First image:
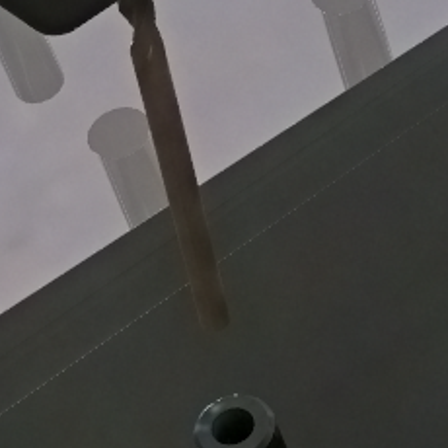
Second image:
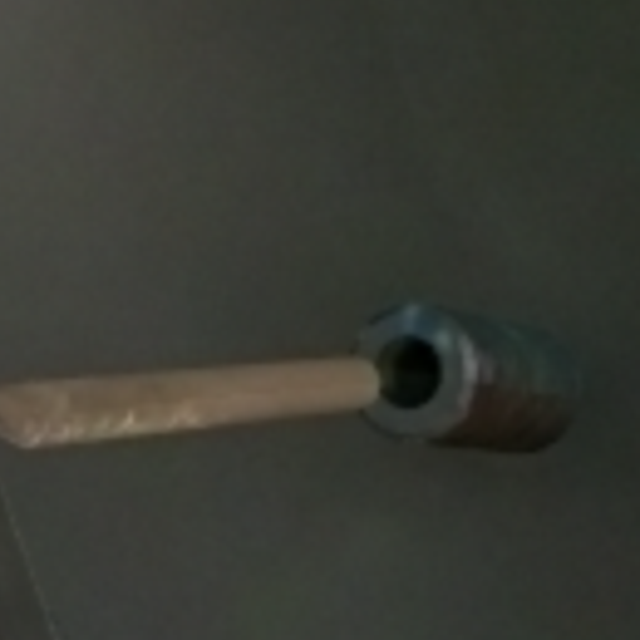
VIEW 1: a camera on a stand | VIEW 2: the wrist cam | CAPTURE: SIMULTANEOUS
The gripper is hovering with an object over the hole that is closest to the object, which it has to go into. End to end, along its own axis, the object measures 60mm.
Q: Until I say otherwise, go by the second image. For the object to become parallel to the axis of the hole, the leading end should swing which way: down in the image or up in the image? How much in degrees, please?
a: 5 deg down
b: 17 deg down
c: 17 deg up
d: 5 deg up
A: a

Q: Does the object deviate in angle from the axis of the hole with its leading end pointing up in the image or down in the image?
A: up

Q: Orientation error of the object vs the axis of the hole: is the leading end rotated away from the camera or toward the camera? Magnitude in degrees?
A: 1 deg away

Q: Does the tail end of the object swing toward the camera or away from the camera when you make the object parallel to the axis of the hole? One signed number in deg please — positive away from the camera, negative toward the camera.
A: 1

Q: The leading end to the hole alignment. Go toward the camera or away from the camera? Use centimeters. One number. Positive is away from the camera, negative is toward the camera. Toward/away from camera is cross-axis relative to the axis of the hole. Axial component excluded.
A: 0.23

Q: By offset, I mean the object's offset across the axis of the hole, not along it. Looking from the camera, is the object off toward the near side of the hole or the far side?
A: Near side
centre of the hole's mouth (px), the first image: (233, 426)
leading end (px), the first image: (215, 321)
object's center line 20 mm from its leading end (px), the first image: (172, 149)
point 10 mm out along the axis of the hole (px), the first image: (200, 352)
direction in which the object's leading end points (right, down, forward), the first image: [0.16, 0.56, 0.81]
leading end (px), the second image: (357, 382)
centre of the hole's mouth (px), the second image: (408, 372)
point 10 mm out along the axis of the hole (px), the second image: (319, 358)
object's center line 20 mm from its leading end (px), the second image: (149, 404)
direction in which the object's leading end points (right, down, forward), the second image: [0.45, 0.08, 0.89]
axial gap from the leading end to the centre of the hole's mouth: 1.07 cm
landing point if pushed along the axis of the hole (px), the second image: (451, 396)
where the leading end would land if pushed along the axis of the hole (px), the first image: (249, 401)

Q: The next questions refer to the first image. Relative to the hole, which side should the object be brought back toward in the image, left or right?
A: Left
